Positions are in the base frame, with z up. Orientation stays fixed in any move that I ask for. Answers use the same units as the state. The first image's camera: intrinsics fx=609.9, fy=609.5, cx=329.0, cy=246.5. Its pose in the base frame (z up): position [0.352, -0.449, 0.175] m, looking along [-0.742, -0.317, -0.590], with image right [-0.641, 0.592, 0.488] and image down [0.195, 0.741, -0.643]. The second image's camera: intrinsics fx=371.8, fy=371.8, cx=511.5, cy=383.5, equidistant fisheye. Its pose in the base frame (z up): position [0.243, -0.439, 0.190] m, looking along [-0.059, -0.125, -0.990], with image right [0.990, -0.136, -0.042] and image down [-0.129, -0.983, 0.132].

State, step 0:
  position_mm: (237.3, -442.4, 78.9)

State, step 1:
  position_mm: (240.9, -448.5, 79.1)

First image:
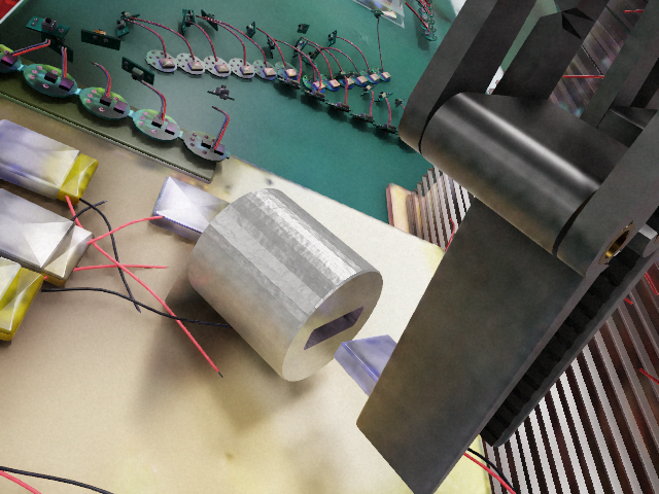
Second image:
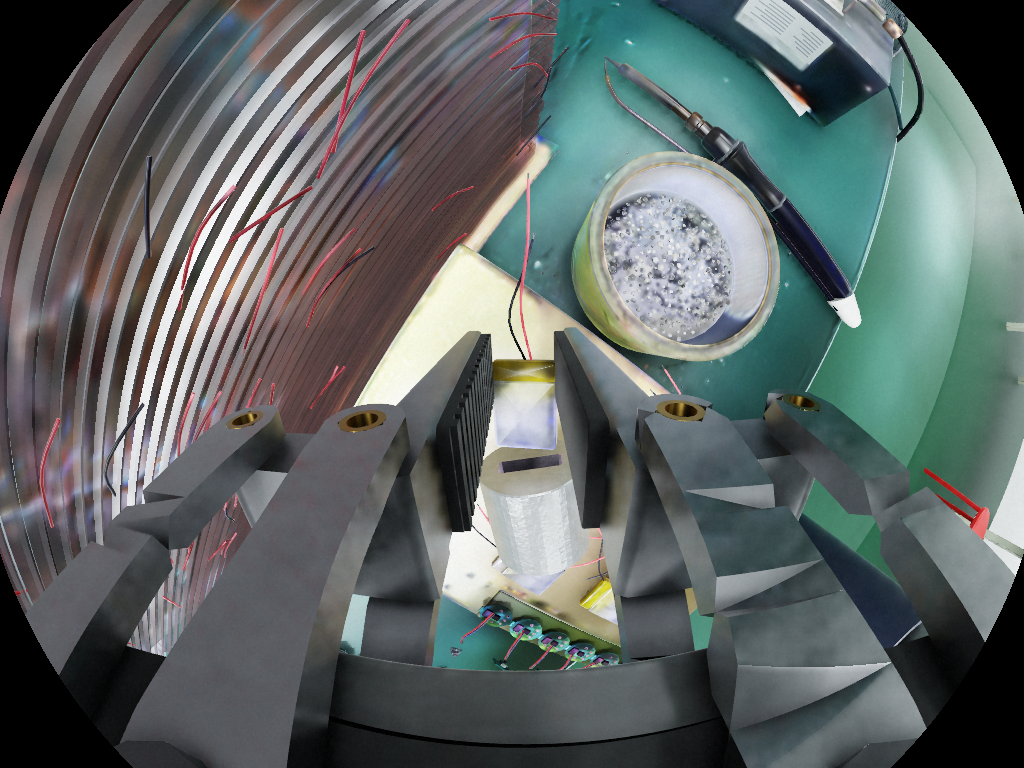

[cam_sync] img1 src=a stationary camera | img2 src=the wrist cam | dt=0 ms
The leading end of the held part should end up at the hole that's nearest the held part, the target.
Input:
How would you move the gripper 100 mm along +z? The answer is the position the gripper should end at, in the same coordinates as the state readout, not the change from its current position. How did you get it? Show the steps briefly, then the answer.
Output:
Now at (240.9, -448.5, 79.1)
Move by (0.0, 0.0, 100.0)
x: 240.9 + 0.0 = 240.9
y: -448.5 + 0.0 = -448.5
z: 79.1 + 100.0 = 179.1
Answer: (240.9, -448.5, 179.1)

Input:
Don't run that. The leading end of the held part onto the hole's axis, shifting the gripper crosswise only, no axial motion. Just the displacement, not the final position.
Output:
(0.1, 0.3, -1.5)

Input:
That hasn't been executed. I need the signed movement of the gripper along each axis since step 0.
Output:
(3.6, -6.1, 0.2)
